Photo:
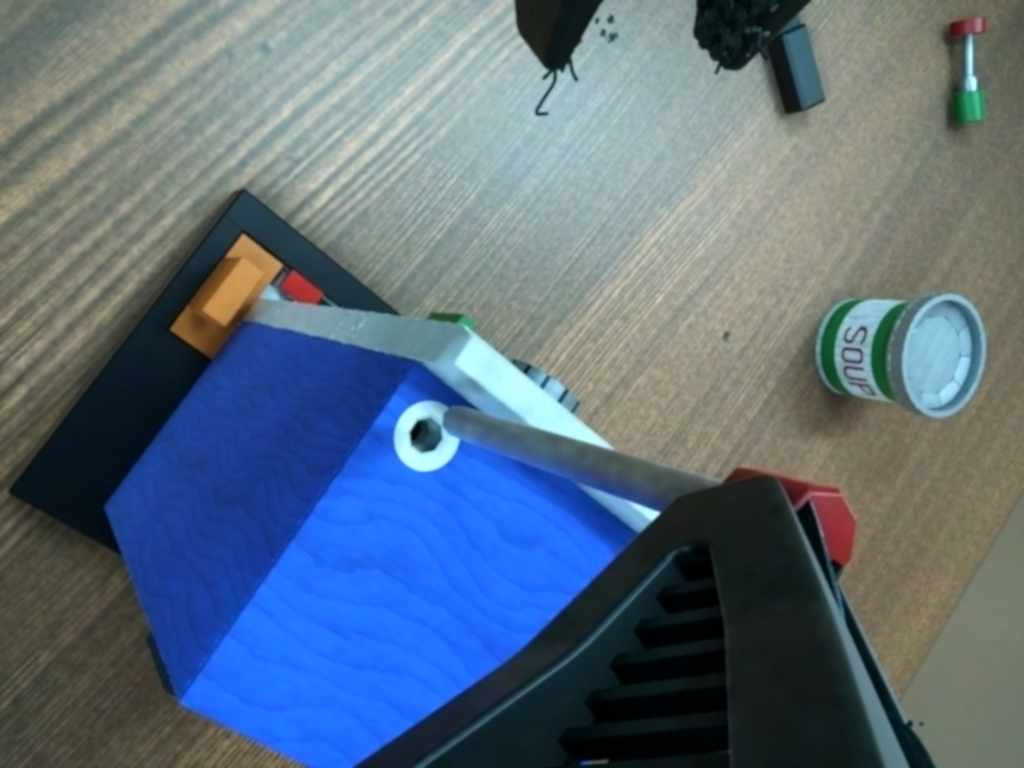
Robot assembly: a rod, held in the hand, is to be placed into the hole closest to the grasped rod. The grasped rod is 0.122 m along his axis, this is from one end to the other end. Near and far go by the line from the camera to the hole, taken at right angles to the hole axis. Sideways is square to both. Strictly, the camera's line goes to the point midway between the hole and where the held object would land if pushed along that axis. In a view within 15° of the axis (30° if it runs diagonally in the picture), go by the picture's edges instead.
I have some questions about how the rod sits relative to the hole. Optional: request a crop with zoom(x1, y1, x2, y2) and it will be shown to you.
zoom(400, 350, 540, 490)
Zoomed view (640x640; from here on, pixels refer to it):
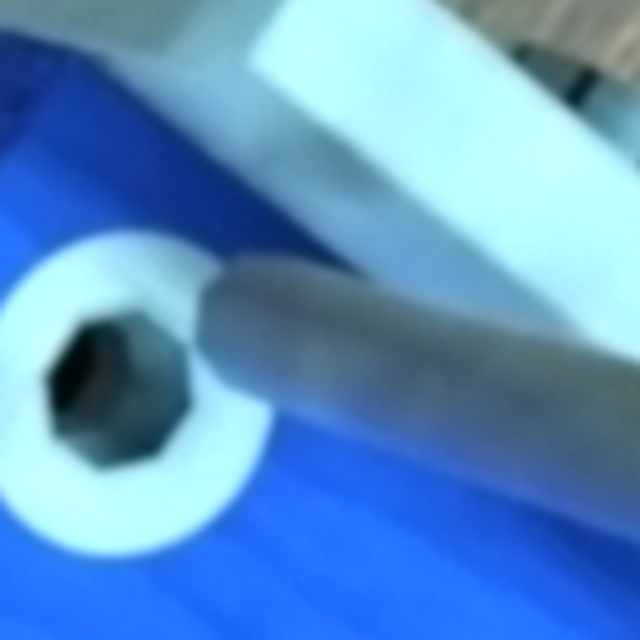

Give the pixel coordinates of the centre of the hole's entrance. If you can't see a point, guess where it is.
x=126, y=393

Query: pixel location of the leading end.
x=221, y=312

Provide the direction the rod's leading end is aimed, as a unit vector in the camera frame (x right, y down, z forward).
[-0.44, -0.09, 0.89]

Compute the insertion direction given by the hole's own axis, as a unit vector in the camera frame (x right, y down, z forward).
[-0.47, -0.11, 0.88]

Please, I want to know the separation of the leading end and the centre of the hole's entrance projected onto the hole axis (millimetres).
14.5

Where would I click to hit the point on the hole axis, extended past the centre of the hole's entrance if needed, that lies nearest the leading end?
x=233, y=437

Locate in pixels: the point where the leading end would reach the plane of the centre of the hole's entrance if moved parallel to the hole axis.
x=114, y=274

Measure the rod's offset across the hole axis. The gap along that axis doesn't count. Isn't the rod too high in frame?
Yes

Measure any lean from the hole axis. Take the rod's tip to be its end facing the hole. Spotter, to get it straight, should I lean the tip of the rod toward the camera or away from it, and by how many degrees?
Toward the camera, 2°

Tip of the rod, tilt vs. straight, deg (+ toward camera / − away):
-2°

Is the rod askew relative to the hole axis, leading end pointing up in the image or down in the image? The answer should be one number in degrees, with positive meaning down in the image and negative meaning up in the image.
0

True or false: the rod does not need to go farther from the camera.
False

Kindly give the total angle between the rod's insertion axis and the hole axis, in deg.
2
